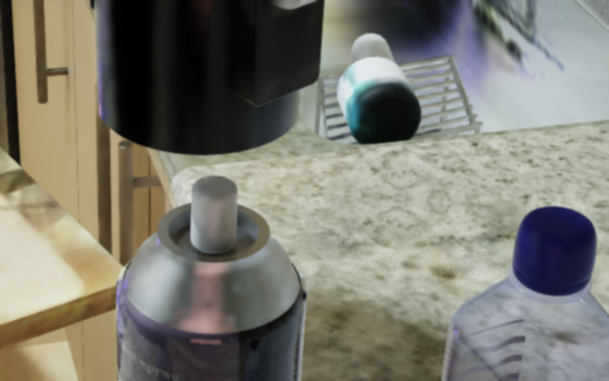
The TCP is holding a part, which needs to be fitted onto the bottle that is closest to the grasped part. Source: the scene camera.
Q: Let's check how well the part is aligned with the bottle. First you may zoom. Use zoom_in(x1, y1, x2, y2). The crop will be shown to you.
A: zoom_in(60, 0, 400, 340)
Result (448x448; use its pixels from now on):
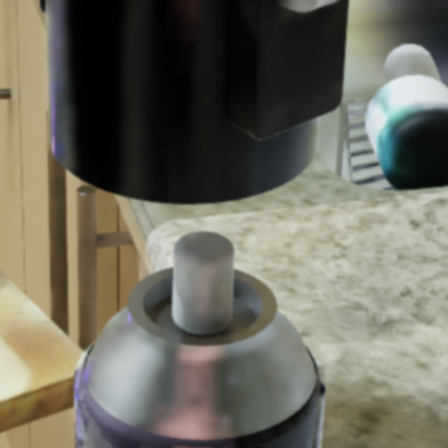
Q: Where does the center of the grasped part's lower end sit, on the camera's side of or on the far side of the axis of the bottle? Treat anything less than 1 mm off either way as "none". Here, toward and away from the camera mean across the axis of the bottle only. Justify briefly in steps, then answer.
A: Leading end at (184, 136), bottle at (204, 243)
Gap along the axis ≈ 22.2 mm
Pushed straight on, it lands at (182, 235)
Its miss has a component of 7.8 px away from the camera
Scale that way ≈ 2.62 px/mm
Offset = 7.8 / 2.62 = 3.0 mm
=> far side
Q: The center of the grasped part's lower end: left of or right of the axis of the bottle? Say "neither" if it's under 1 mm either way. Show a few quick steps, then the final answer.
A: Leading end at (184, 136), bottle at (204, 243)
Gap along the axis ≈ 22.2 mm
Pushed straight on, it lands at (182, 235)
Its miss has a component of 21.7 px left
Scale that way ≈ 5.08 px/mm
Offset = 21.7 / 5.08 = 4.3 mm
=> left
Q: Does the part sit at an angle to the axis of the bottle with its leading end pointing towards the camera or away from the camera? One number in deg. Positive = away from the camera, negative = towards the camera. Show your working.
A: If it were straight, the part would be seen about 62° from end-on
It's seen about 61° from end-on
Its rear end leans 62 - 61 = 1° towards the camera, so its leading end points away from the camera
=> 1
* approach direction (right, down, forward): [-0.06, 0.85, 0.52]
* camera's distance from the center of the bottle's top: 37.4 cm
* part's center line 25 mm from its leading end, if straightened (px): (186, 16)
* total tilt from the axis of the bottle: 1°
